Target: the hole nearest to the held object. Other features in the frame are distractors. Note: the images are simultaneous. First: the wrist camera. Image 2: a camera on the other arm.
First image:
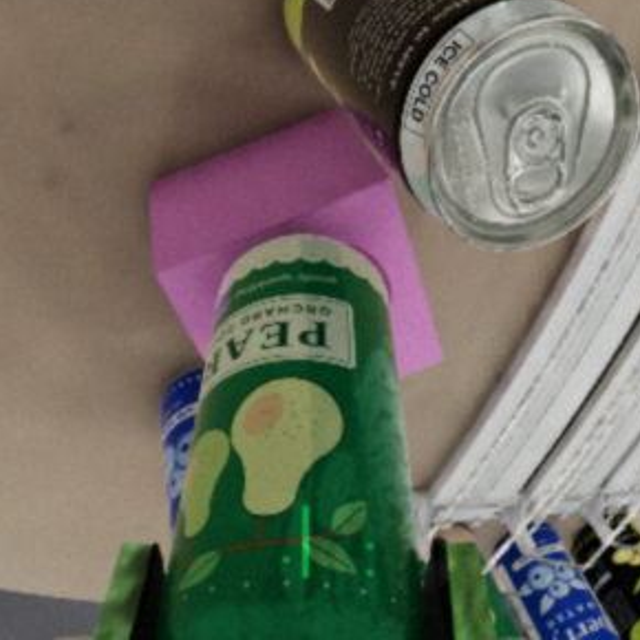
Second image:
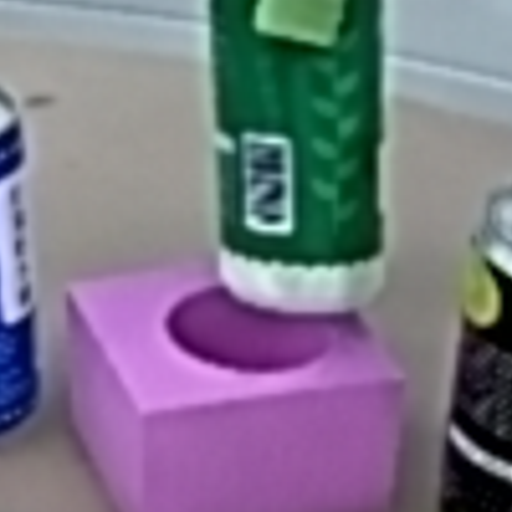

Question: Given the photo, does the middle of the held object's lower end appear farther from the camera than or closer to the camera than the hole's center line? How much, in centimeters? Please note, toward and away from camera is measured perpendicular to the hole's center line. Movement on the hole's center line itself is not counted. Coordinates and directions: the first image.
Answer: Closer, 1.79 cm
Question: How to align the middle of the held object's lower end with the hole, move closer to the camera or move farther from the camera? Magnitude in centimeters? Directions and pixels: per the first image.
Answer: Farther, 1.79 cm
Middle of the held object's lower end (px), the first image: (303, 294)
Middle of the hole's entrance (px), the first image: (315, 310)
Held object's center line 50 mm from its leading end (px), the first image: (300, 411)
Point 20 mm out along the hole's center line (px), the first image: (329, 347)
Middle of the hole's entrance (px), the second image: (250, 327)
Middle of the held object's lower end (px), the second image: (302, 290)
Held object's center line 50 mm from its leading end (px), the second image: (300, 154)
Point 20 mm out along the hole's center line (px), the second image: (251, 279)
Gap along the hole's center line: 1.20 cm
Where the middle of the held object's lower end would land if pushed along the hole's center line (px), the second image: (300, 318)
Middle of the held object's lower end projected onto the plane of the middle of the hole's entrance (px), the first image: (295, 273)
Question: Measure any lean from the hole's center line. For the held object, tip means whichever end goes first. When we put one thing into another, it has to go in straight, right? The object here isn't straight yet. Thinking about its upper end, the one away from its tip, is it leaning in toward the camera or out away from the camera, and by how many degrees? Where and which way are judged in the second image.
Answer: Out away from the camera, 13.4 degrees.
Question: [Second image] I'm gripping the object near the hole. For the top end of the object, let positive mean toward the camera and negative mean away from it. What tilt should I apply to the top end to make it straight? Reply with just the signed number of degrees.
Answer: 13.4
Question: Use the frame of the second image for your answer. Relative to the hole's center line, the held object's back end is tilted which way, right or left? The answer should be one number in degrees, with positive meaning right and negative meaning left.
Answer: -2.9
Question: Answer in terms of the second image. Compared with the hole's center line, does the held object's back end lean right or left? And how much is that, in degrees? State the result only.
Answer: Left, 2.9 deg
